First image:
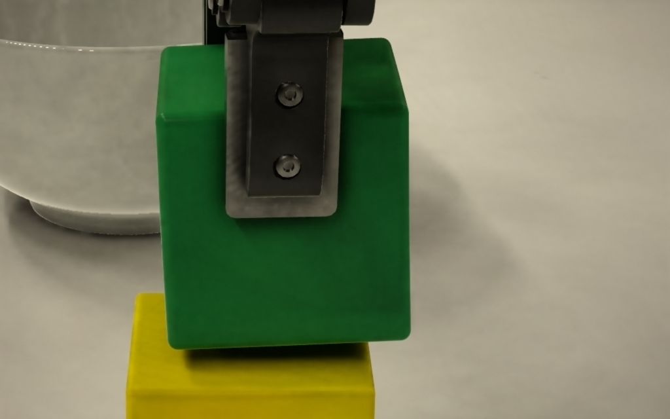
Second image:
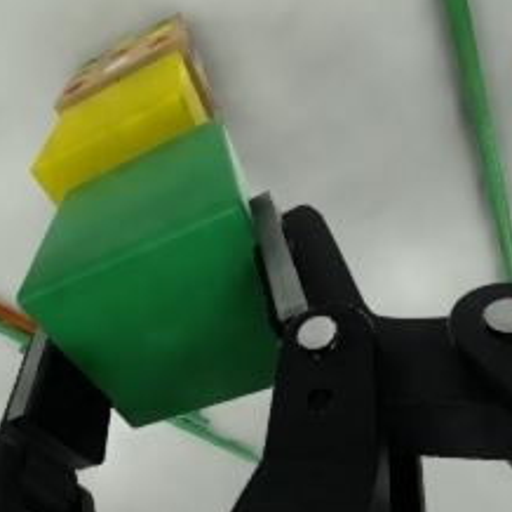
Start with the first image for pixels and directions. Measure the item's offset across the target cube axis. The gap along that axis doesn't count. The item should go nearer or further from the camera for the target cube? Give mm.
Nearer, 7.9 mm.
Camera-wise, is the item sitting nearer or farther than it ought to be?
farther
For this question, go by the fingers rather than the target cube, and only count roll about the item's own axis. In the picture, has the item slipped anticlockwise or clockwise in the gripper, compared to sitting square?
clockwise
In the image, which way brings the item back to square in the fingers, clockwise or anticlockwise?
anticlockwise
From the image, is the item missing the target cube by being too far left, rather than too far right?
No
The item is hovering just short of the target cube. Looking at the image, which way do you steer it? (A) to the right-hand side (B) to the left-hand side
B
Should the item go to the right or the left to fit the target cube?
It should go to the left.
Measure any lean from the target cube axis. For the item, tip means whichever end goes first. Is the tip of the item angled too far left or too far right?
Too far right
